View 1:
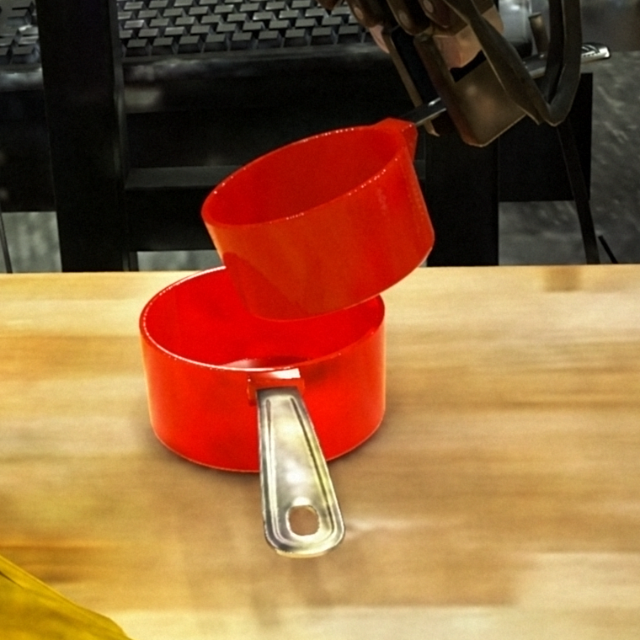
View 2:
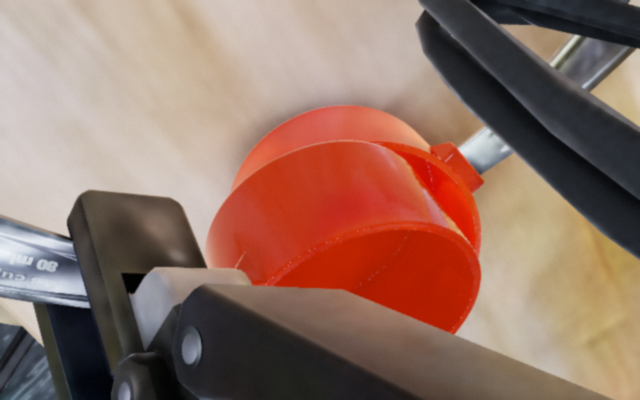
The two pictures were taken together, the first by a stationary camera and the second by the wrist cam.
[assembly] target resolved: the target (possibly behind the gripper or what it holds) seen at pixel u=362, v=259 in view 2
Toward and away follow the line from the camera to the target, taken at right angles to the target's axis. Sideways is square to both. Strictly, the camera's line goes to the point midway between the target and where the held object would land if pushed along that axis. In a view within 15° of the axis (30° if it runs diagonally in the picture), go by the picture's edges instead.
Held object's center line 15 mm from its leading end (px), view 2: (334, 269)
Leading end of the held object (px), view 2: (315, 228)
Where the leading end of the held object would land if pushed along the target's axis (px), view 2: (307, 210)
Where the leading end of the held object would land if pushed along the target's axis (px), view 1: (340, 304)
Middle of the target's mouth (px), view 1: (261, 313)
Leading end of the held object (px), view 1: (339, 272)
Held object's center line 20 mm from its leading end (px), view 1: (316, 212)
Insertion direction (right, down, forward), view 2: [-0.21, -0.44, 0.87]
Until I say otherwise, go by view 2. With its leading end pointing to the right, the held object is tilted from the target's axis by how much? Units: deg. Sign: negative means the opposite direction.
-1
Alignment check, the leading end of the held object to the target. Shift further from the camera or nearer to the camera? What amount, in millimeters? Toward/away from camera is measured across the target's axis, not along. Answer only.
22 mm further
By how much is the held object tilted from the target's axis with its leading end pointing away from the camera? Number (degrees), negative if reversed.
-17
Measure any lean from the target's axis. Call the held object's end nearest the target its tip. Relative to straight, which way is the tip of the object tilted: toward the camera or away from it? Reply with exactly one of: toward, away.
toward
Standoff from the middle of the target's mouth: 10 mm
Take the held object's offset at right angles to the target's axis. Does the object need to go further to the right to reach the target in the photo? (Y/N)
Y
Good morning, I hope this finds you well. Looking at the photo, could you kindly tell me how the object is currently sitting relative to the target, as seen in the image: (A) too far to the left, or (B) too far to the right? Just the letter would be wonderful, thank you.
A
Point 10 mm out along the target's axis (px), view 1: (259, 282)
